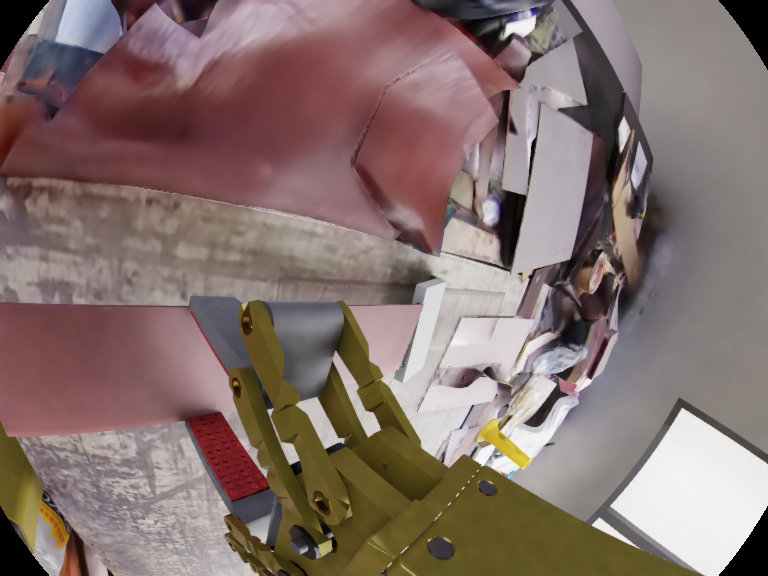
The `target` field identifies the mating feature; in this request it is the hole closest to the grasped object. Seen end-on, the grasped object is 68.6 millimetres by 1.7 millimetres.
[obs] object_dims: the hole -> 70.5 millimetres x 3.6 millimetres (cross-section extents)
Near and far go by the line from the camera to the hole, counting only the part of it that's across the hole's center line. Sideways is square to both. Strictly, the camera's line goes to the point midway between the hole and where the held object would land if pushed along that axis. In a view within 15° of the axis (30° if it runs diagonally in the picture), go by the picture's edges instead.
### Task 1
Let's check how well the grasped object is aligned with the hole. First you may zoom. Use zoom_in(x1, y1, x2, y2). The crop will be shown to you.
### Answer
zoom_in(110, 210, 450, 550)
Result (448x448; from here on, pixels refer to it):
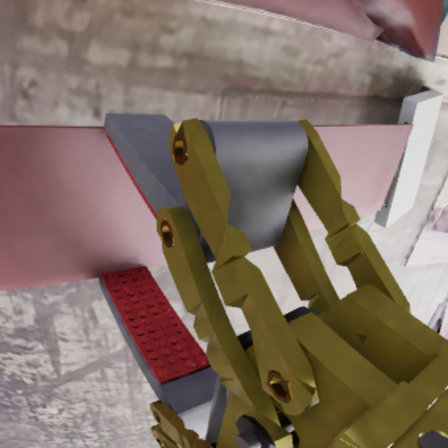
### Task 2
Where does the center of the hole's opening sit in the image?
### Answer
(395, 167)
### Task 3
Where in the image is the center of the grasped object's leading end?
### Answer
(396, 168)
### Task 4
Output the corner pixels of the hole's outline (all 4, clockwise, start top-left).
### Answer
(404, 121), (408, 123), (387, 208), (383, 206)
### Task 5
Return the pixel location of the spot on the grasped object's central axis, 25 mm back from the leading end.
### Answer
(375, 172)
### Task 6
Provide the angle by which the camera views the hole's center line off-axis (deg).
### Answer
35
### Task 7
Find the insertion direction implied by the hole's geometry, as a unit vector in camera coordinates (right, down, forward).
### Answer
[0.57, -0.15, 0.81]
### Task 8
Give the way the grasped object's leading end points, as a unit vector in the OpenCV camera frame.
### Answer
[0.61, 0.03, 0.79]
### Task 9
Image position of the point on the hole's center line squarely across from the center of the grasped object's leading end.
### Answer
(389, 170)
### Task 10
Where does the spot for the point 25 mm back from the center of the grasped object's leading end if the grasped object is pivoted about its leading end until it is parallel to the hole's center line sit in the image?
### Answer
(377, 179)
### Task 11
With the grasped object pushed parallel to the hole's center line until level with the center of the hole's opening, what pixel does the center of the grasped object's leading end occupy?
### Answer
(402, 165)
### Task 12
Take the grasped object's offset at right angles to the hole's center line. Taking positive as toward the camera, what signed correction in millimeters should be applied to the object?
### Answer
-5.8 mm
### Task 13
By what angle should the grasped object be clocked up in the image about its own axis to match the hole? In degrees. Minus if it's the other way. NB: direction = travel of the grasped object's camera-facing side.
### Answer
4
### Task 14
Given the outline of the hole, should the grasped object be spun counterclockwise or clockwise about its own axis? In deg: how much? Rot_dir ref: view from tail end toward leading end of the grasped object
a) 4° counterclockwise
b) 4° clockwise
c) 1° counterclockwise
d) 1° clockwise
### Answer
a
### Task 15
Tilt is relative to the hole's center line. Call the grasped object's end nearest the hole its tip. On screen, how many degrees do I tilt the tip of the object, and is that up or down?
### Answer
11°, up
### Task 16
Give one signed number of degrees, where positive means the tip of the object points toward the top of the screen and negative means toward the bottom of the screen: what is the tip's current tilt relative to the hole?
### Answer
-11
